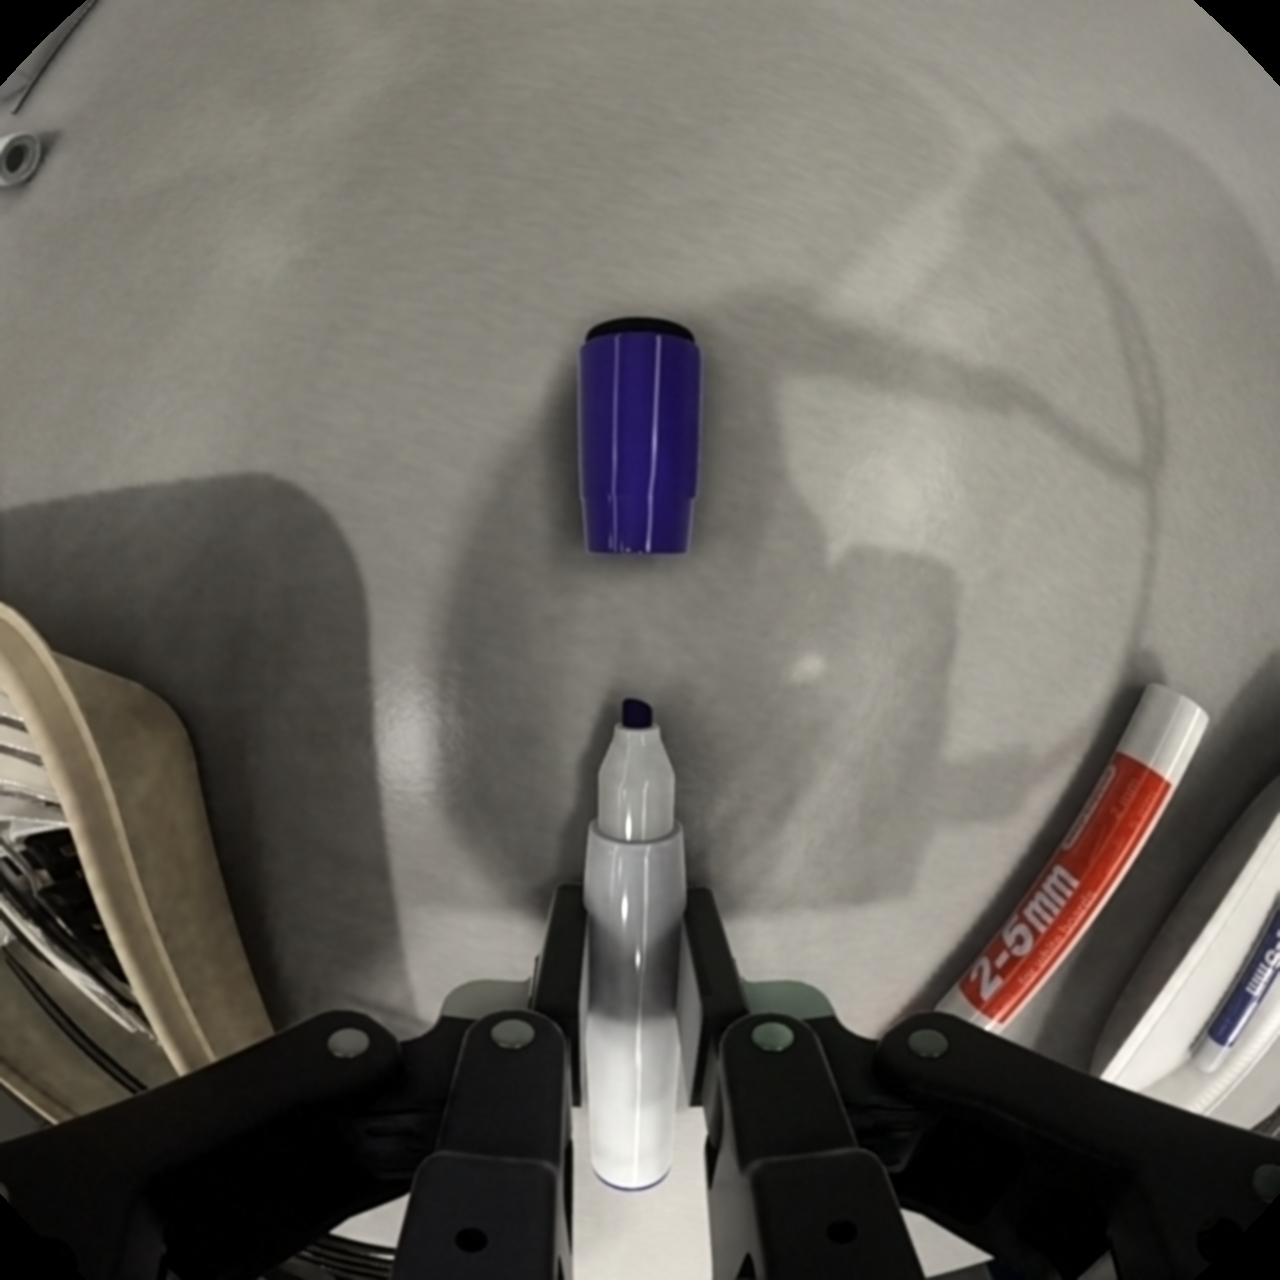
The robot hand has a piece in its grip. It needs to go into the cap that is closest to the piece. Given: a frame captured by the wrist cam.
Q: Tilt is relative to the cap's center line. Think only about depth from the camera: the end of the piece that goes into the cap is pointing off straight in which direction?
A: Away from the camera
